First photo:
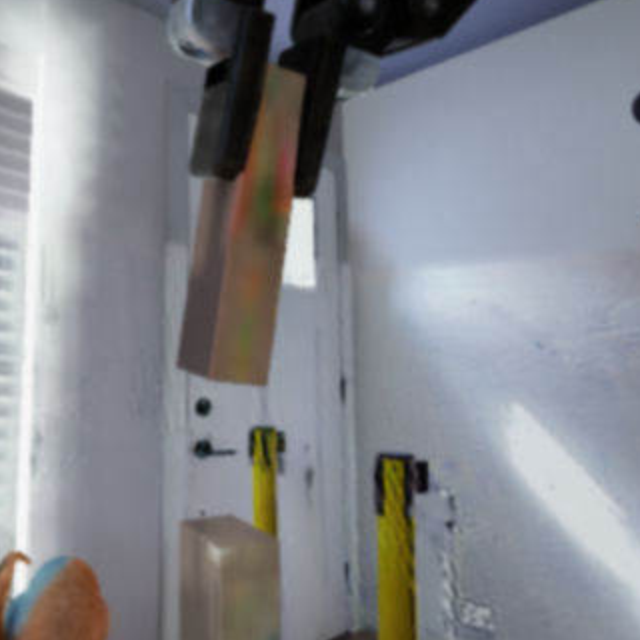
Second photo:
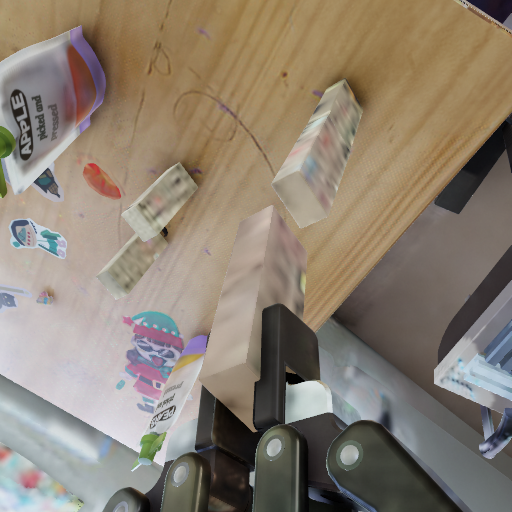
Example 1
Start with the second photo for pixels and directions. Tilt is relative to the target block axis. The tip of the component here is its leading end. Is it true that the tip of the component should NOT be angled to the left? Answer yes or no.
yes

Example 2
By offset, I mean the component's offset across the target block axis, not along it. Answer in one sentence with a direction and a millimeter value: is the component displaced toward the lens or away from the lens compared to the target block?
It is displaced 1.8 mm toward the lens.

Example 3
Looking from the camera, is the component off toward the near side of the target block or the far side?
Near side

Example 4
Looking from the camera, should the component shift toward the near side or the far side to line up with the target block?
Far side

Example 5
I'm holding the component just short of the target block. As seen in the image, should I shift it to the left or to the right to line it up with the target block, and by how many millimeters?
To the right, 3.1 mm

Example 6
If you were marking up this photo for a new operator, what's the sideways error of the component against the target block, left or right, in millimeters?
Left, 3.1 mm
